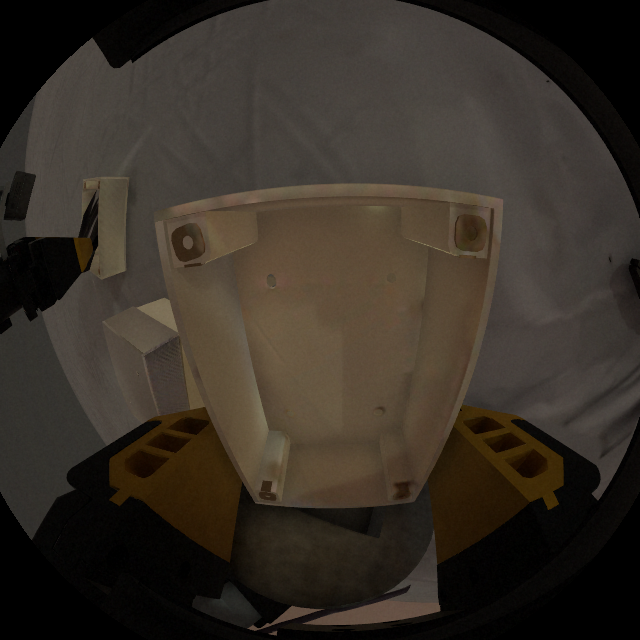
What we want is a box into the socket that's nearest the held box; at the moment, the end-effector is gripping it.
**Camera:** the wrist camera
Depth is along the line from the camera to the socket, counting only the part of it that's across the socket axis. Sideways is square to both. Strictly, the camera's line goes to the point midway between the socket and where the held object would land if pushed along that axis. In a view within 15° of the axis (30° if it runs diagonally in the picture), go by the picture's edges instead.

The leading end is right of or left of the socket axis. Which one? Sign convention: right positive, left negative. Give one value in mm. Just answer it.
1.7

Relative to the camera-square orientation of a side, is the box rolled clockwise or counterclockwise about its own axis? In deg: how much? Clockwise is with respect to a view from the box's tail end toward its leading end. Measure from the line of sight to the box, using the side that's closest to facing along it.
0°

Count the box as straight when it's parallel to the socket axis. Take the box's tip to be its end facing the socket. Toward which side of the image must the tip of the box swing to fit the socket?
Left

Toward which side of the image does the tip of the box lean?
Right

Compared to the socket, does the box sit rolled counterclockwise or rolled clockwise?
counterclockwise

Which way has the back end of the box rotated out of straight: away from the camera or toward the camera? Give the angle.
Toward the camera, 7°

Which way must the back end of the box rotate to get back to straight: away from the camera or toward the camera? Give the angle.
Away from the camera, 7°
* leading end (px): [334, 473]
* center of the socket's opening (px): [324, 485]
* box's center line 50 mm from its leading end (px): [333, 399]
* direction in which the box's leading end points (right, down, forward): [0.05, 0.89, 0.45]
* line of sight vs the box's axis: 28°
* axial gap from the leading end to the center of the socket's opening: 14.0 mm
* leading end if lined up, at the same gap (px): [331, 472]
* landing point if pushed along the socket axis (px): [327, 485]
